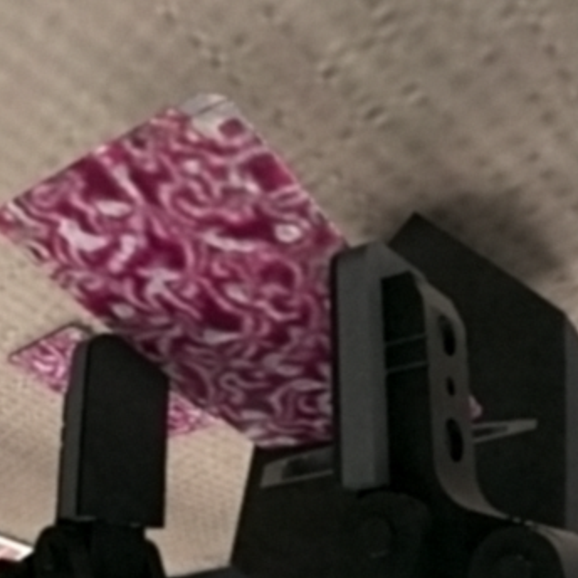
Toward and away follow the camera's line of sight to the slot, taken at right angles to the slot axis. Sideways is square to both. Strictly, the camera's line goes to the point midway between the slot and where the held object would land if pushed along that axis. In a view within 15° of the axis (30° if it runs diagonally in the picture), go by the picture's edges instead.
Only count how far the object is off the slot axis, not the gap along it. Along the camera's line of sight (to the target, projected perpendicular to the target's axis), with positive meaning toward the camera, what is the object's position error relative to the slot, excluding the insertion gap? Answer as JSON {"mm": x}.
{"mm": 3.7}
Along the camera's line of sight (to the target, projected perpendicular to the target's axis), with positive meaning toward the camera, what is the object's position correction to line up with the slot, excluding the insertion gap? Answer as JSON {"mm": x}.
{"mm": -3.7}
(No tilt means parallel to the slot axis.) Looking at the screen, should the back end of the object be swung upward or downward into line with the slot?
downward
